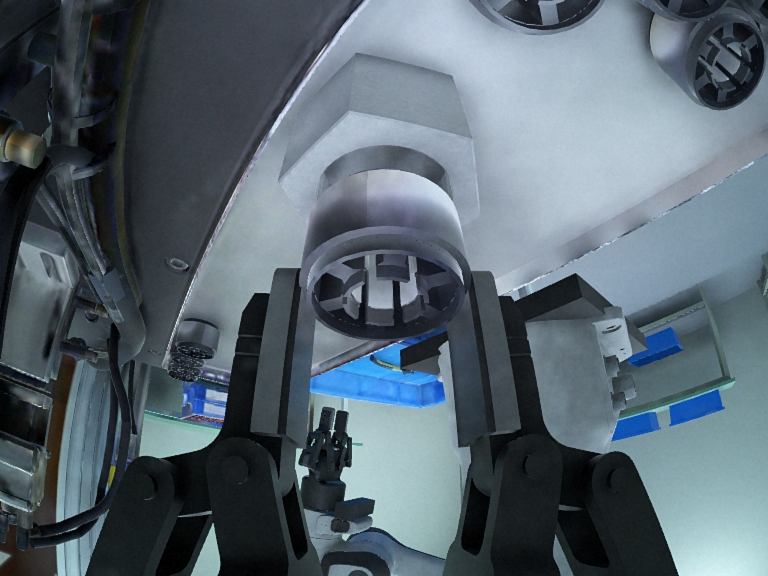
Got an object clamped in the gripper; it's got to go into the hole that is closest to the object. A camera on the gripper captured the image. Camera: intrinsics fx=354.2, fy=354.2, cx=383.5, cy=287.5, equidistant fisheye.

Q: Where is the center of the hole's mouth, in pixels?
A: [384, 198]

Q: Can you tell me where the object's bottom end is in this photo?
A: [383, 222]

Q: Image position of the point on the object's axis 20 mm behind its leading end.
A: [385, 287]

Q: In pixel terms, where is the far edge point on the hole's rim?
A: [385, 239]

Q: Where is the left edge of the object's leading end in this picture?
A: [318, 224]

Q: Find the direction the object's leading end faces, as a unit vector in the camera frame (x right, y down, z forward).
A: [-0.02, -0.80, 0.60]

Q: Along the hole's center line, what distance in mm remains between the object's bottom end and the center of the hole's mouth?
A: 11.7 mm

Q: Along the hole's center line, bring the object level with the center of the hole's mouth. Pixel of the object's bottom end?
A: [383, 188]

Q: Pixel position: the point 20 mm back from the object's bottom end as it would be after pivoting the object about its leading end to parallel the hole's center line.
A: [384, 294]

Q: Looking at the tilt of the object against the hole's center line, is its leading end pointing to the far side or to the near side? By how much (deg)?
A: far side, 8°

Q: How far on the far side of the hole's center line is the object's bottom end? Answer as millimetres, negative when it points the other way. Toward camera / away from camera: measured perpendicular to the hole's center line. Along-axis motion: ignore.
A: -4.1

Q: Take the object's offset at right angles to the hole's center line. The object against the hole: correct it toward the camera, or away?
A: away
